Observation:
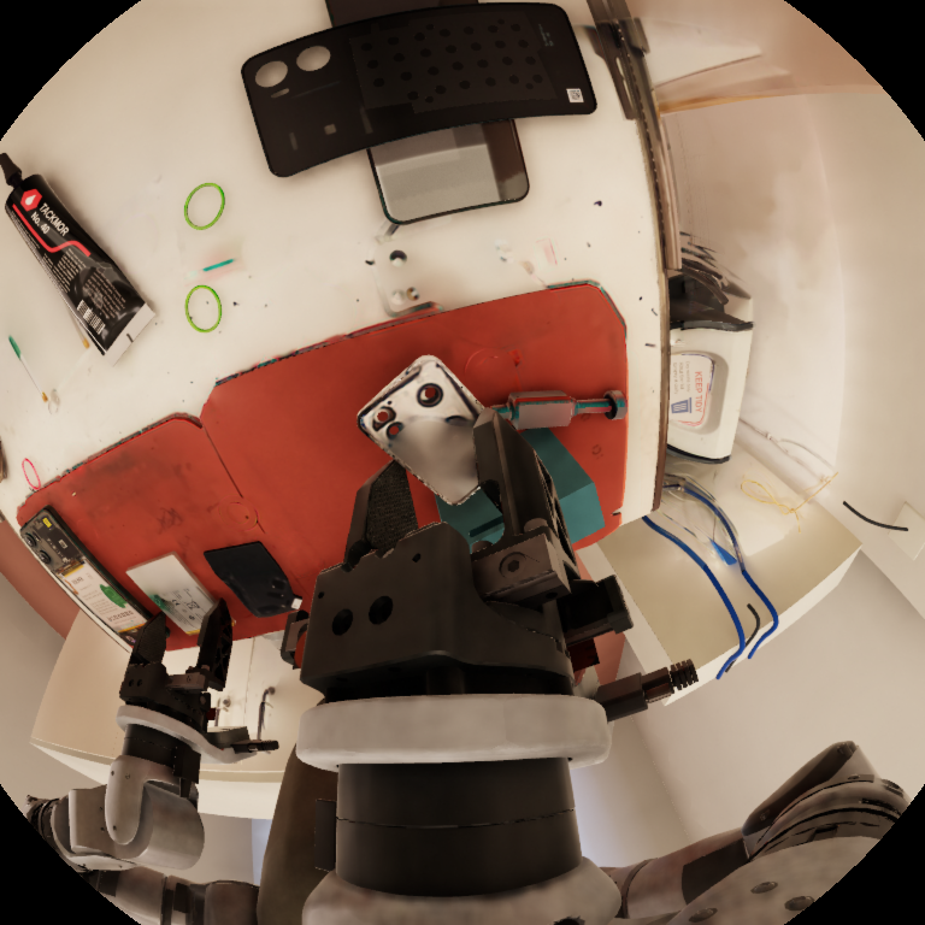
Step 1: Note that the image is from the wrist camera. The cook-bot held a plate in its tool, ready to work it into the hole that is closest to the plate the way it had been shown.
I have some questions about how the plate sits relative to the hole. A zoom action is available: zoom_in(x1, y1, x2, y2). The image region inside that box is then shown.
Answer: zoom_in(250, 230, 600, 580)
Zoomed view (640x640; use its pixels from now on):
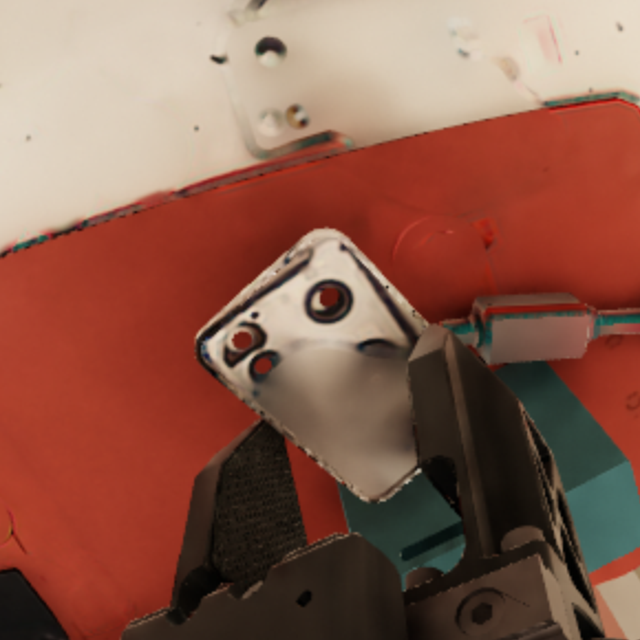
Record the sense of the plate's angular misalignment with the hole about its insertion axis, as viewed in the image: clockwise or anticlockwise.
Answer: anticlockwise
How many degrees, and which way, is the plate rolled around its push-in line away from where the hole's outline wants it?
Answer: 3.9° counterclockwise.
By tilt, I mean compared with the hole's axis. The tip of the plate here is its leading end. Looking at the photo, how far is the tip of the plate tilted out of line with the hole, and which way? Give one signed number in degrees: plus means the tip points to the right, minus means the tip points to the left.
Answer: 14.1°
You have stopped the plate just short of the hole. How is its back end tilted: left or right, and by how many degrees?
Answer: Left, 14.1°
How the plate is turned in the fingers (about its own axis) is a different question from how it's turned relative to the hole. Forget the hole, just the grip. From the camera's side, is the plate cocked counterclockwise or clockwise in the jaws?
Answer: counterclockwise
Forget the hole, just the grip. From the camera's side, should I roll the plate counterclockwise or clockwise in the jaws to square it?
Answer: clockwise
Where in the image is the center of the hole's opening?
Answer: [472, 522]
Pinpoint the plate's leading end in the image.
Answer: [435, 456]
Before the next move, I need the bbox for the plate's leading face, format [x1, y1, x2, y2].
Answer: [378, 405, 495, 506]
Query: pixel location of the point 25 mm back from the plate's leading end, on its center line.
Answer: [372, 394]
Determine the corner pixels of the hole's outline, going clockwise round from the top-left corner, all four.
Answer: [399, 550], [539, 480], [546, 491], [403, 562]
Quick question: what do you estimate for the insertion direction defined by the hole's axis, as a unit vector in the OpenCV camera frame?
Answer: [0.41, 0.73, 0.55]
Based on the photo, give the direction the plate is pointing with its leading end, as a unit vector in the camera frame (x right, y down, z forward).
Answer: [0.60, 0.57, 0.57]
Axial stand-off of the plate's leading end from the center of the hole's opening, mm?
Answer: 24.9 mm
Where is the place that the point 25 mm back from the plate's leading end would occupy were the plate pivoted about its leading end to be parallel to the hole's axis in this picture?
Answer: [393, 376]
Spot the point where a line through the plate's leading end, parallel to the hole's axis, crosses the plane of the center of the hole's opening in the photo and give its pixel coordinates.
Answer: [470, 522]
